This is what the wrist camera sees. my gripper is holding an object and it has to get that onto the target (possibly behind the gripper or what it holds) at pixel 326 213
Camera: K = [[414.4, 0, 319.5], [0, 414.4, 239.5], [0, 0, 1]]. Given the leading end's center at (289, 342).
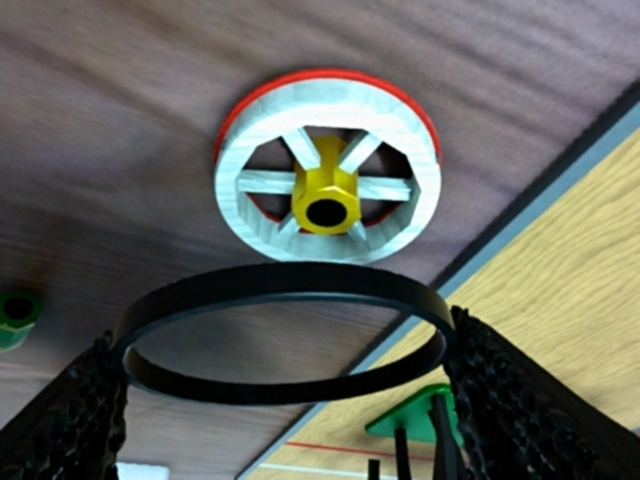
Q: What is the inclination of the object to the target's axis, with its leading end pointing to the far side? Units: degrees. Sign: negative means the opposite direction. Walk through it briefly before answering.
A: If it were straight, the object would be seen about 64° from end-on
It's seen about 70° from end-on
Its rear end leans 70 - 64 = 6° to the far side, so its leading end points to the near side
Final answer: -6
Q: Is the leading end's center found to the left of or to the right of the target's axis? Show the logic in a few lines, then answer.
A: Leading end at (289, 342), target at (326, 213)
Gap along the axis ≈ 39.8 mm
Pushed straight on, it lands at (297, 215)
Its miss has a component of 28.4 px left
Scale that way ≈ 3.47 px/mm
Offset = 28.4 / 3.47 = 8.2 mm
Final answer: Left
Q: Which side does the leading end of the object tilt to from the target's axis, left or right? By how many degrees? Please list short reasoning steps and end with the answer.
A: Leading end at (289, 342)
10 mm back along its center line: (290, 387)
If it were straight, that would be at (286, 385)
The difference has a component of 4.4 px right
At about 4.7 px/mm, that's 4.4 / 4.7 = 0.9 mm
Its rear end leans asin(0.9 / 10) = 5° that way, so its leading end points left
Final answer: 5 degrees left
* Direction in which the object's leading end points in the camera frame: [-0.07, -0.83, 0.56]
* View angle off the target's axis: 46 degrees
